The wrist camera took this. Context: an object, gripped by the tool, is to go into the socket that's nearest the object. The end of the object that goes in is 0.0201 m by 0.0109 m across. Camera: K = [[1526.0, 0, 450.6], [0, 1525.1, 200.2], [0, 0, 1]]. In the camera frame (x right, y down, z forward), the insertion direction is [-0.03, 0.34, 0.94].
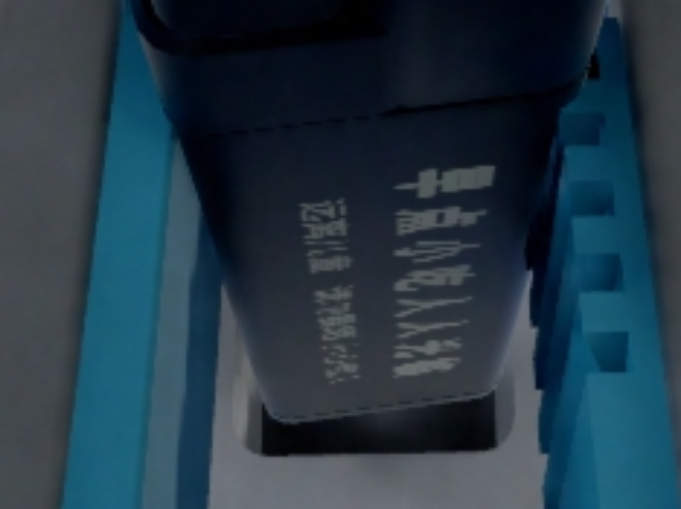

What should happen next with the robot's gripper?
Twist the object 7 degrees clockwise, as seen from its back end. Then slide it straight in.
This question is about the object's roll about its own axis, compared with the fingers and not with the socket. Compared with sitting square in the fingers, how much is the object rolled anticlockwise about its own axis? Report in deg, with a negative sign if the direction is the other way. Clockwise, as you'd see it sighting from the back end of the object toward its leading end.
7
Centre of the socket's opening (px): [374, 367]
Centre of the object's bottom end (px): [377, 350]
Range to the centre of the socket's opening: 13.6 cm
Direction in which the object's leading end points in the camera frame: [-0.04, 0.35, 0.94]
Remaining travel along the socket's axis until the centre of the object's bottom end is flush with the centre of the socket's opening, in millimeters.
Unclear when looking along the axis: roughly 1 to 15 mm. A look from the side would help.
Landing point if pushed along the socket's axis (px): [379, 366]
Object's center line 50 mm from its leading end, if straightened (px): [362, 122]
